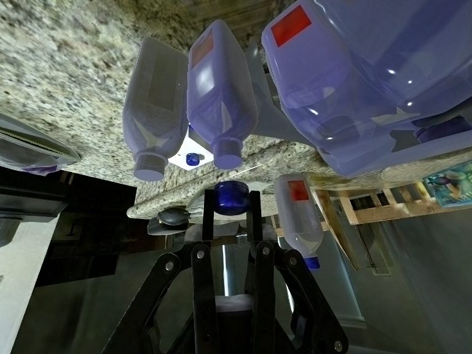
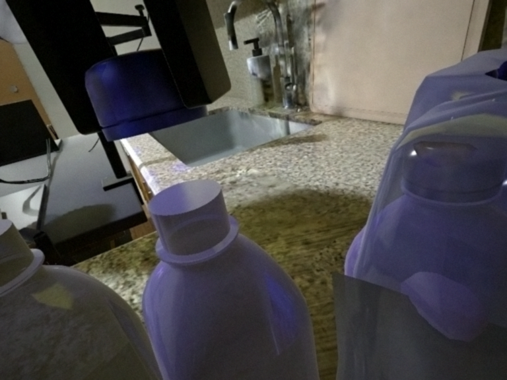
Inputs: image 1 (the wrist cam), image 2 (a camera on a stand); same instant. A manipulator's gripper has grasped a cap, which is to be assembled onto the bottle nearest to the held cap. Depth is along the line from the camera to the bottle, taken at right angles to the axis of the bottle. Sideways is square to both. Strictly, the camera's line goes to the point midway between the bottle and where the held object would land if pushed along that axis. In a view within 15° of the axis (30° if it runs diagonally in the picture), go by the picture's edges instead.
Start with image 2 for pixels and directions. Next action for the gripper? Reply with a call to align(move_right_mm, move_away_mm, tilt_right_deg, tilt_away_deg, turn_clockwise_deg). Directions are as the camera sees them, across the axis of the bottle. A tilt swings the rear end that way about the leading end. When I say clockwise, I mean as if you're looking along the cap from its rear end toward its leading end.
align(0.8, 2.3, 1, -8, 0)
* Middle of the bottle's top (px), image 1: (228, 162)
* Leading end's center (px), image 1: (230, 189)
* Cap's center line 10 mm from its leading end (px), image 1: (231, 200)
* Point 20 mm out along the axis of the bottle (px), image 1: (229, 182)
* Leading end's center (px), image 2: (160, 127)
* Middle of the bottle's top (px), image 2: (184, 195)
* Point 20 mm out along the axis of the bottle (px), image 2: (167, 140)
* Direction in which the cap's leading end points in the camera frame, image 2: [0.23, 0.92, 0.32]
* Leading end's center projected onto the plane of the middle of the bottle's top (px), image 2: (183, 198)
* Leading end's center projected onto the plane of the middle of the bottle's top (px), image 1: (228, 164)
